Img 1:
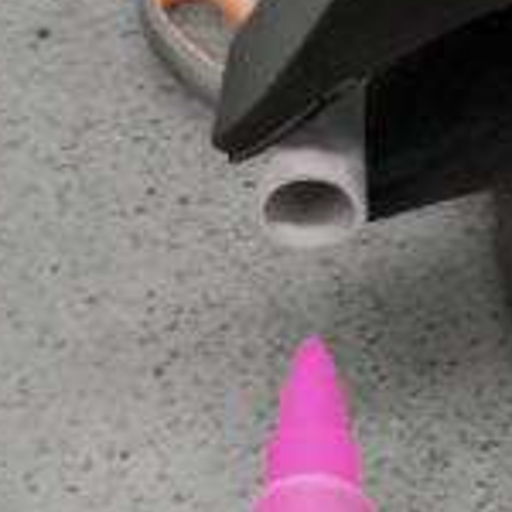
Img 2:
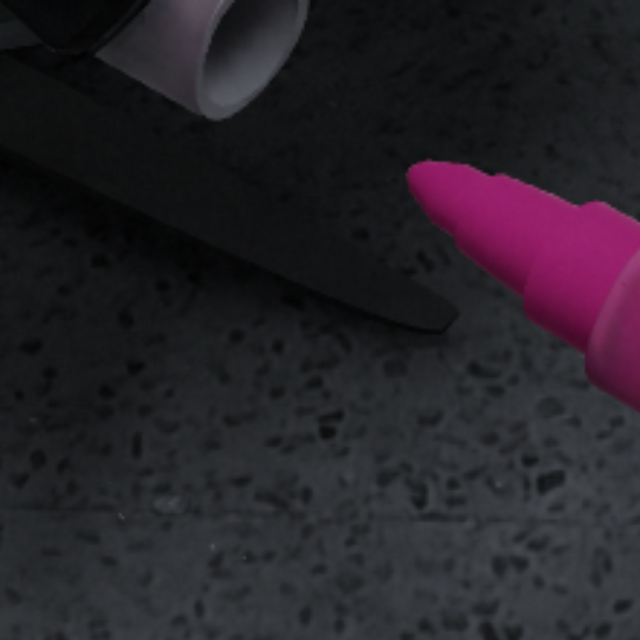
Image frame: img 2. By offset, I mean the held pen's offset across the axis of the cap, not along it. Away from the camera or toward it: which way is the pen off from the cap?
away
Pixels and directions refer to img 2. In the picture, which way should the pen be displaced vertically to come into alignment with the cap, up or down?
Up
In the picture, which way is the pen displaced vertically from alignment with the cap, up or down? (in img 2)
Down
